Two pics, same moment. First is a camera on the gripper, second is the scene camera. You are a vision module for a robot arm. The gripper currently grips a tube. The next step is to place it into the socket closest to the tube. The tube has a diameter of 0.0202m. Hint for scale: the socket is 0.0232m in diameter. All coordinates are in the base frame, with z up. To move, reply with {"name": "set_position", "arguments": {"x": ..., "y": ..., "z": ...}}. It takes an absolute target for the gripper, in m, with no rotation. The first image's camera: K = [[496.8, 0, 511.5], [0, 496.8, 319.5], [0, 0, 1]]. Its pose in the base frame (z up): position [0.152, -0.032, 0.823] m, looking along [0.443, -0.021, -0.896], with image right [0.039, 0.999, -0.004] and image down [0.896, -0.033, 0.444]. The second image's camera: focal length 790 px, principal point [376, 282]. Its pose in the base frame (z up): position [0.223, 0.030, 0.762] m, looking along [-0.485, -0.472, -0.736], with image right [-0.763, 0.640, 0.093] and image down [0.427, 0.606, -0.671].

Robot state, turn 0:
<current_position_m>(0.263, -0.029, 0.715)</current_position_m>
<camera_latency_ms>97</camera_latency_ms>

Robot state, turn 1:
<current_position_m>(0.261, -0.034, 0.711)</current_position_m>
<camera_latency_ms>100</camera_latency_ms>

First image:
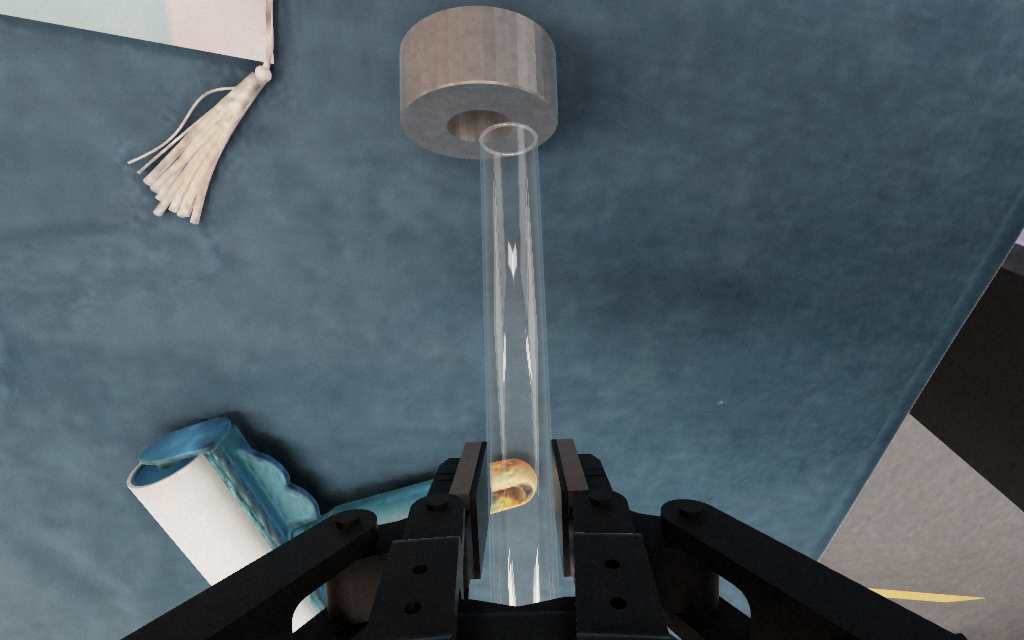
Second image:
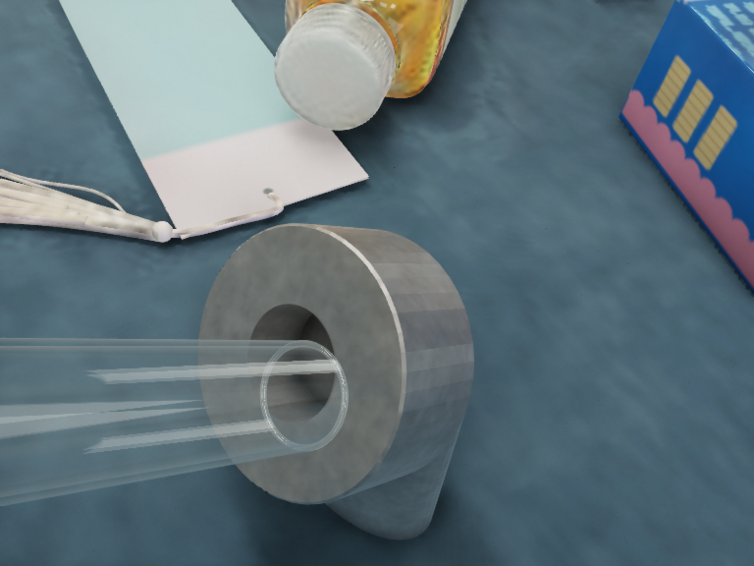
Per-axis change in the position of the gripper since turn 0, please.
(-0.002, -0.005, -0.004)
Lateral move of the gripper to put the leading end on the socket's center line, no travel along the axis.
{"name": "set_position", "arguments": {"x": 0.262, "y": -0.044, "z": 0.710}}
